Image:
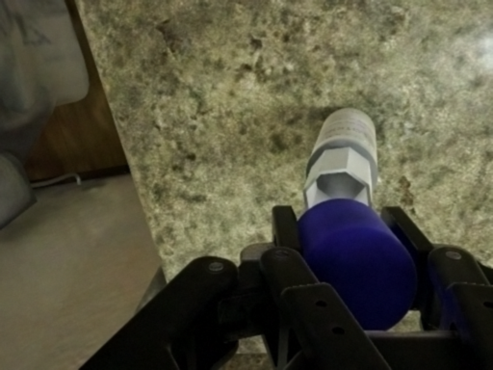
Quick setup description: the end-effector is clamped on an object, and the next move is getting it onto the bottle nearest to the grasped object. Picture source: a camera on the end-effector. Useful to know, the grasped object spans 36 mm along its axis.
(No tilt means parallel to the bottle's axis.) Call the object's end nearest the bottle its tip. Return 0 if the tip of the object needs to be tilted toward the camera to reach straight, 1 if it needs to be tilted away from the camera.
0
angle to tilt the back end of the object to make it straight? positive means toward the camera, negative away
-7°
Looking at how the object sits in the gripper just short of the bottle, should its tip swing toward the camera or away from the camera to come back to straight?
Its tip should swing 7° toward the camera.
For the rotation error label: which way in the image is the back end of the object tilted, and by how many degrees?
Right, 13°
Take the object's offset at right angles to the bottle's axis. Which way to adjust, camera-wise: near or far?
Near.
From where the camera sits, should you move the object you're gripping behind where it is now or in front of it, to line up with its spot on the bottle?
In front
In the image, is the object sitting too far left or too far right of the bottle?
Right
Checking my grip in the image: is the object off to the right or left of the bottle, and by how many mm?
Right, 3 mm
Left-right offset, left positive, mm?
-3 mm
